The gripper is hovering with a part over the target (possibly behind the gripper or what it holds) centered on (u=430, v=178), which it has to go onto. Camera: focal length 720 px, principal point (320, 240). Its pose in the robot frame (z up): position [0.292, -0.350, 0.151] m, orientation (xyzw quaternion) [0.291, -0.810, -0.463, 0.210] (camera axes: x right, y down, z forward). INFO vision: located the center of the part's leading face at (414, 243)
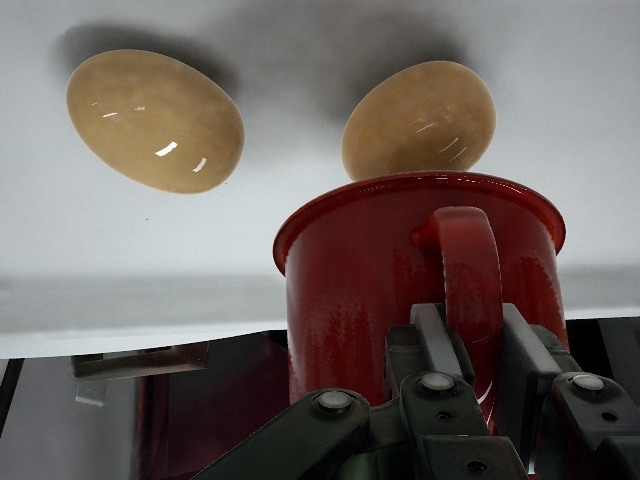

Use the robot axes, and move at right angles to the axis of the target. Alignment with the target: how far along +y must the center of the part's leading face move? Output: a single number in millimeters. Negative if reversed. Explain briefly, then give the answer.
Move right ≈ 8.8 mm, along [-0.59, -0.81, 0.00]
Move to the far side ≈ 10.2 mm, along [-0.81, 0.59, 0.00]
y: 8.8 × -0.81 + 10.2 × 0.59 = -1.1 mm
So: -1.1
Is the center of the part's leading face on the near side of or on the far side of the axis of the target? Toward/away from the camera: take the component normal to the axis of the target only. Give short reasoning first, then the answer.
Leading end at (414, 243), target at (430, 178)
Gap along the axis ≈ 29.9 mm
Pushed straight on, it lands at (402, 167)
Its miss has a component of 16.0 px to the near side
Scale that way ≈ 1.57 px/mm
Offset = 16.0 / 1.57 = 10.2 mm
So: near side
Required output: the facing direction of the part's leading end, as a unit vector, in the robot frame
[-0.02, -0.05, -1.00]
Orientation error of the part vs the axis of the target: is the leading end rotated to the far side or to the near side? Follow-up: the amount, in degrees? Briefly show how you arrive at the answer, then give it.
Leading end at (414, 243)
10 mm back along its center line: (417, 271)
If it were straight, that would be at (418, 271)
The difference has a component of 0.2 px to the far side
At about 1.36 px/mm, that's 0.2 / 1.36 = 0.1 mm
Its tail end leans asin(0.1 / 10) = 1° that way, so its leading end points to the near side
So: near side, 1°
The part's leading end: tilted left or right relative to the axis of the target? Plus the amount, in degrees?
right, 3°
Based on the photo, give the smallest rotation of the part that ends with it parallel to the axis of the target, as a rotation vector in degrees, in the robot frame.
[3, -1, 0]
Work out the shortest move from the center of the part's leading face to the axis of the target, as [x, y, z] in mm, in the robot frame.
[-13.4, -1.1, 0.0]
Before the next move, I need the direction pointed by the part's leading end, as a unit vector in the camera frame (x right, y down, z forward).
[-0.02, -0.89, 0.46]
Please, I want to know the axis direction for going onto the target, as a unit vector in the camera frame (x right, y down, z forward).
[-0.07, -0.87, 0.48]
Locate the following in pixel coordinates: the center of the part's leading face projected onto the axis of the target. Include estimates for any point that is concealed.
(443, 253)
